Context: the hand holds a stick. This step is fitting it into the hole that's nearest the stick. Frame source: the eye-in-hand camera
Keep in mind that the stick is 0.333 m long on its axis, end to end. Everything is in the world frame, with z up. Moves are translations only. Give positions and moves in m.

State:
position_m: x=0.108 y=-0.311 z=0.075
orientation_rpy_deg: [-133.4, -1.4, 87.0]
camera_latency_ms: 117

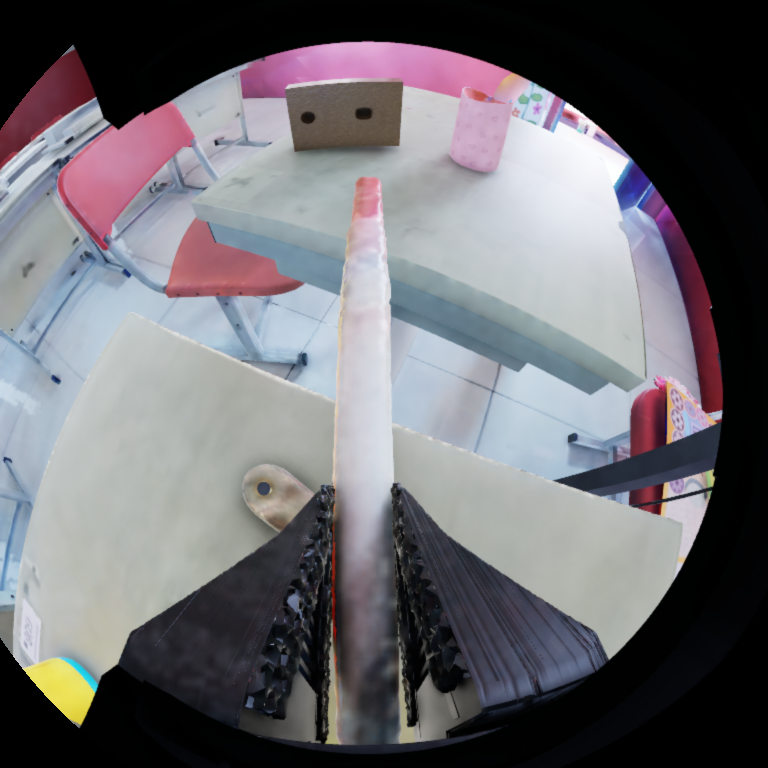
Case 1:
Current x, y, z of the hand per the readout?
x=0.108 y=-0.311 z=0.075
